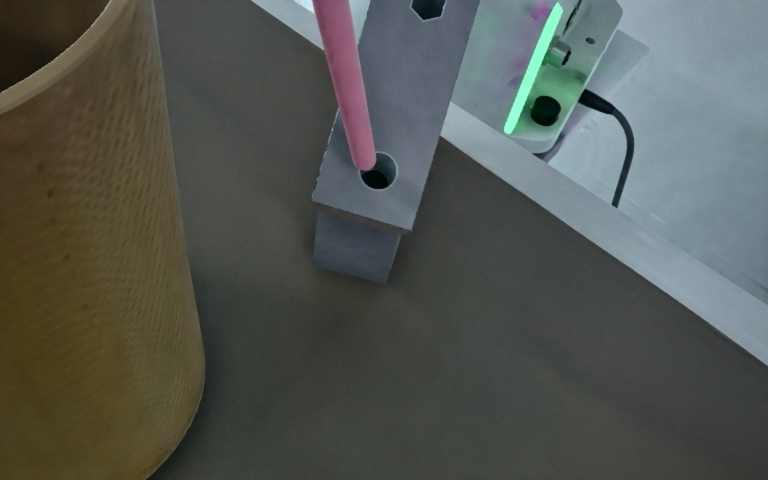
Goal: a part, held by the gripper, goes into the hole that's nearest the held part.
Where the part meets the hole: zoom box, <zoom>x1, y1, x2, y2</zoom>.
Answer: <zoom>310, 90, 440, 220</zoom>
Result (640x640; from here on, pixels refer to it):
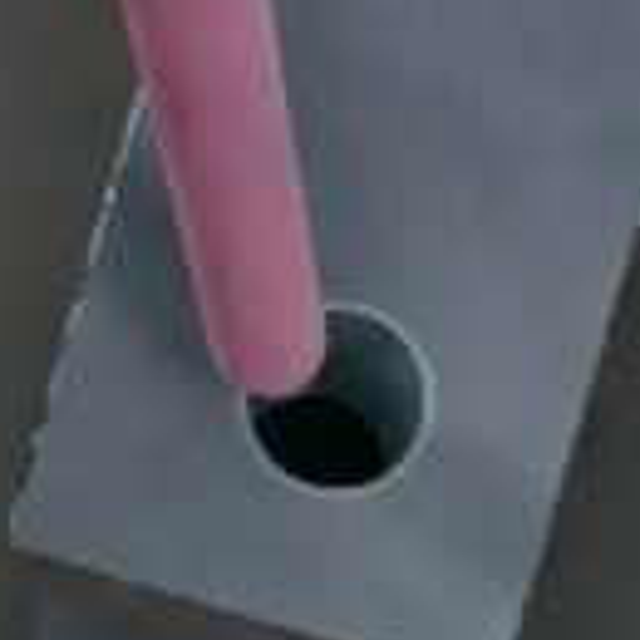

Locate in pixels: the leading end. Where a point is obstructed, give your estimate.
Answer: [272, 358]

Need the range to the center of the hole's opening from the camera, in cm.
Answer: 17.0 cm

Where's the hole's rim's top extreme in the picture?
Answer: [336, 309]

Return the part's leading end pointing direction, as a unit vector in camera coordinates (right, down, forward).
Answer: [0.08, 0.37, 0.93]

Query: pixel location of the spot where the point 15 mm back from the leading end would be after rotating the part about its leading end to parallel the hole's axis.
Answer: [280, 315]

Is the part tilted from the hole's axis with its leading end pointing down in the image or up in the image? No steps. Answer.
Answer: Down

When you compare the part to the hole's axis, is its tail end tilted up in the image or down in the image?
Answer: Up

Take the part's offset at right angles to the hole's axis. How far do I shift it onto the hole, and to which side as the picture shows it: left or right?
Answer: 3 mm to the right

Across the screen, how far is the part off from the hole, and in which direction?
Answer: 3 mm to the left

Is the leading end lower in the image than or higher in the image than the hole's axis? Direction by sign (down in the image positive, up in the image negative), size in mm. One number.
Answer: -1

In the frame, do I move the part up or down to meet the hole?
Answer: down

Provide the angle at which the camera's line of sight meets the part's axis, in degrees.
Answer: 28

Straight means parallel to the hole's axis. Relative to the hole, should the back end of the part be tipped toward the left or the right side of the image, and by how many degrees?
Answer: Toward the right side, 7 degrees

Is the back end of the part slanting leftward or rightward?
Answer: It slants leftward.

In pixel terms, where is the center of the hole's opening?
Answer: [336, 399]

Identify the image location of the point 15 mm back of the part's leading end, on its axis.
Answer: [236, 190]

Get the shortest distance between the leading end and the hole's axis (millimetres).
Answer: 3
